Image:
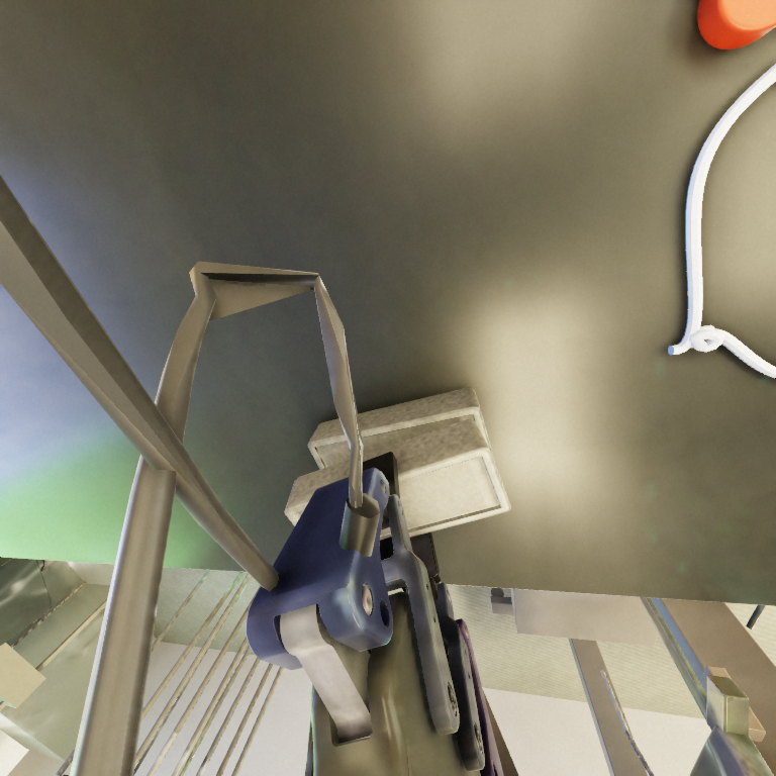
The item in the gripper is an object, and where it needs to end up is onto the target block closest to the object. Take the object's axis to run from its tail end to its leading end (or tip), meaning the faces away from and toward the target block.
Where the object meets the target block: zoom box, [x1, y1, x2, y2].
[190, 270, 550, 630]
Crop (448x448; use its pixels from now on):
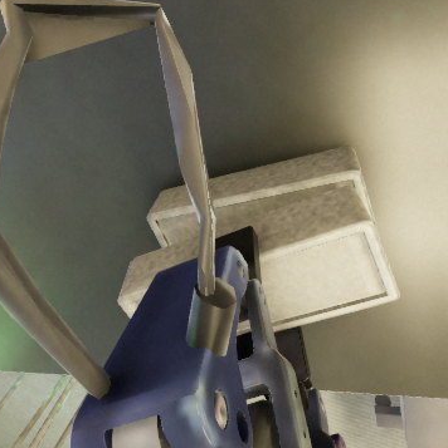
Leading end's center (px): [252, 254]
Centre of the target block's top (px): [256, 230]
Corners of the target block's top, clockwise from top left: [143, 215], [361, 167], [383, 248], [176, 278]
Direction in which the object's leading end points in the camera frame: [0.05, -0.41, 0.91]
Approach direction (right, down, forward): [0.20, -0.39, 0.90]
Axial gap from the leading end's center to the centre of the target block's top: 11.2 mm
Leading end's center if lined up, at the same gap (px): [252, 243]
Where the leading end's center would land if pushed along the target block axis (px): [256, 241]

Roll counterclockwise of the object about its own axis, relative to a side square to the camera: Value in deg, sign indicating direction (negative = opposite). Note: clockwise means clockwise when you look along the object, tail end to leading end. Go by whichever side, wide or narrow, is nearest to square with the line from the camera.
+26

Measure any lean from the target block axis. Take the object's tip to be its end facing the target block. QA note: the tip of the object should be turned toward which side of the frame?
Right

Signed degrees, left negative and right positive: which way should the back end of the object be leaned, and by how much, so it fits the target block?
-8°

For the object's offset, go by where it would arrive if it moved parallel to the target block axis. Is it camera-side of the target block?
No.

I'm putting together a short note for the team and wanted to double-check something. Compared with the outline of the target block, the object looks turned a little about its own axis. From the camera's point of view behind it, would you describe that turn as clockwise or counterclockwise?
Counterclockwise

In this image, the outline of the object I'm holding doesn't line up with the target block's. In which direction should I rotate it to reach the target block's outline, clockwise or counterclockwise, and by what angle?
Clockwise, 4°.
